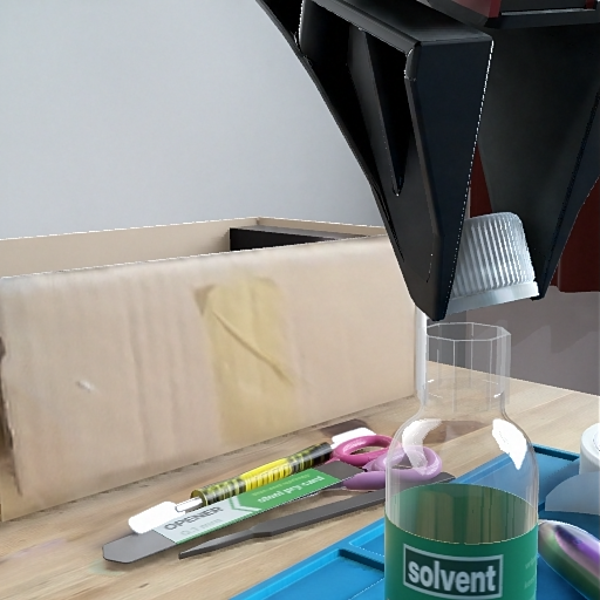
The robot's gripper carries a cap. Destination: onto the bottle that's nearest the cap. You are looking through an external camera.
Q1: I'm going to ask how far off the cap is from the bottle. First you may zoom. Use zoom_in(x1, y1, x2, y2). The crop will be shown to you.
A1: zoom_in(340, 150, 600, 410)
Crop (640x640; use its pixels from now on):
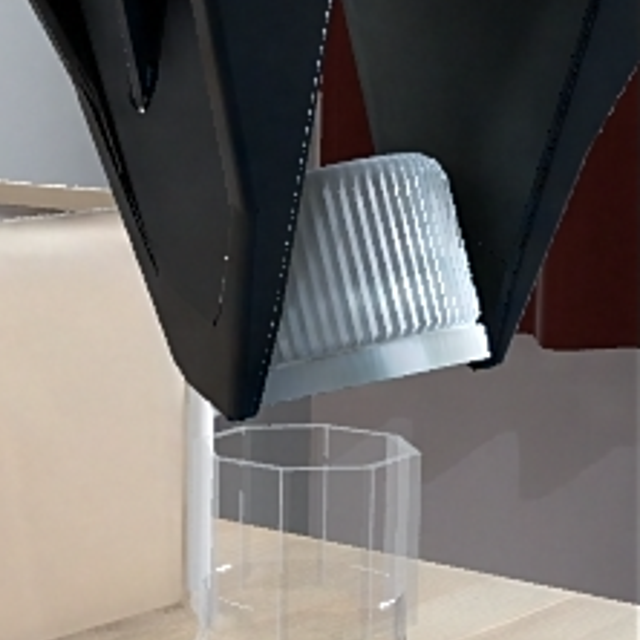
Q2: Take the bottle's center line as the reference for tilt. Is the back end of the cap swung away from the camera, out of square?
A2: Yes
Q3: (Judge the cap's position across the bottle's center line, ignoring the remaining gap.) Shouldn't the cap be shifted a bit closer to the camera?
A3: No
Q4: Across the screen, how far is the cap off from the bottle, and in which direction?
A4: 5 mm to the right
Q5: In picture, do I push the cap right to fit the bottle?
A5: No
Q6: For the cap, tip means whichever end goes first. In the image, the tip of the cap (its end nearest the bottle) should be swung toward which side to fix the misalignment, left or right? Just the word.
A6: left
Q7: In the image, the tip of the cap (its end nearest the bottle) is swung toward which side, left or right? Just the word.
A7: right
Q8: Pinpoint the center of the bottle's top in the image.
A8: (304, 446)
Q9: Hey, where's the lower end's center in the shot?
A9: (349, 387)
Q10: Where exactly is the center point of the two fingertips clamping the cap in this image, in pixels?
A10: (299, 337)
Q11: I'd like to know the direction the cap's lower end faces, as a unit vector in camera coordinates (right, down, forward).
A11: [0.21, 0.98, -0.05]
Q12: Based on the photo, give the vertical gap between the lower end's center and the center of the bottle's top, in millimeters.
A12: 8 mm
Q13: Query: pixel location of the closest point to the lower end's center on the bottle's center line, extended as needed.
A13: (305, 380)
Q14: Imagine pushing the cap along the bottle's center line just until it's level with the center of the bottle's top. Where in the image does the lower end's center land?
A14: (348, 454)
